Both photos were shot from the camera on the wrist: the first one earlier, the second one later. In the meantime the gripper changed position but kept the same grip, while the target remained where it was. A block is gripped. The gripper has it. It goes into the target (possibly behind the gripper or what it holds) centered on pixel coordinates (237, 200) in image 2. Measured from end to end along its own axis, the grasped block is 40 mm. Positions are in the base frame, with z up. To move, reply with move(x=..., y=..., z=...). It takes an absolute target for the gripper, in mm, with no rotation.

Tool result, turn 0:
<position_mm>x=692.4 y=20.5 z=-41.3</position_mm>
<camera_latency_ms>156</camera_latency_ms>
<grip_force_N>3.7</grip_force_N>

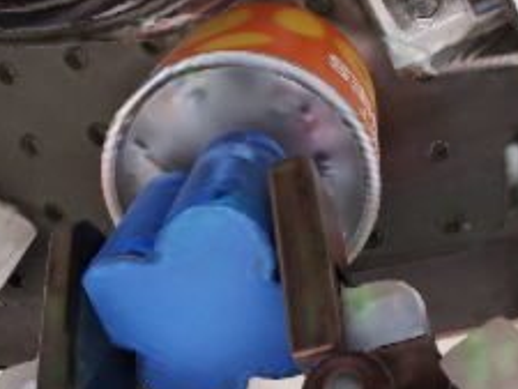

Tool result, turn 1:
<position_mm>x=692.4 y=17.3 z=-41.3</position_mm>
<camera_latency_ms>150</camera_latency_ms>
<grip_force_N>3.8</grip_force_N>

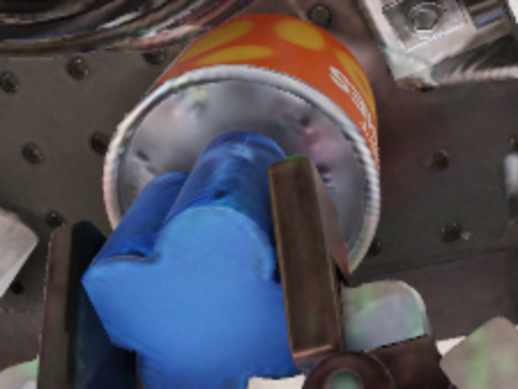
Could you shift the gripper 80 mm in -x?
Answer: move(x=612.4, y=17.3, z=-41.3)
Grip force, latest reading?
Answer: 3.8 N
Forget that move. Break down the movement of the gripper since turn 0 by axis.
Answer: x=0.0 y=-3.2 z=0.0
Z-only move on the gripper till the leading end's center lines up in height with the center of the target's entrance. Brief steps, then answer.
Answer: Now at x=692.4 y=17.3 z=-41.3
Move by x=0.0 y=0.0 z=-9.5
x: 692.4 + 0.0 = 692.4
y: 17.3 + 0.0 = 17.3
z: -41.3 - 9.5 = -50.8
So: move(x=692.4, y=17.3, z=-50.8)
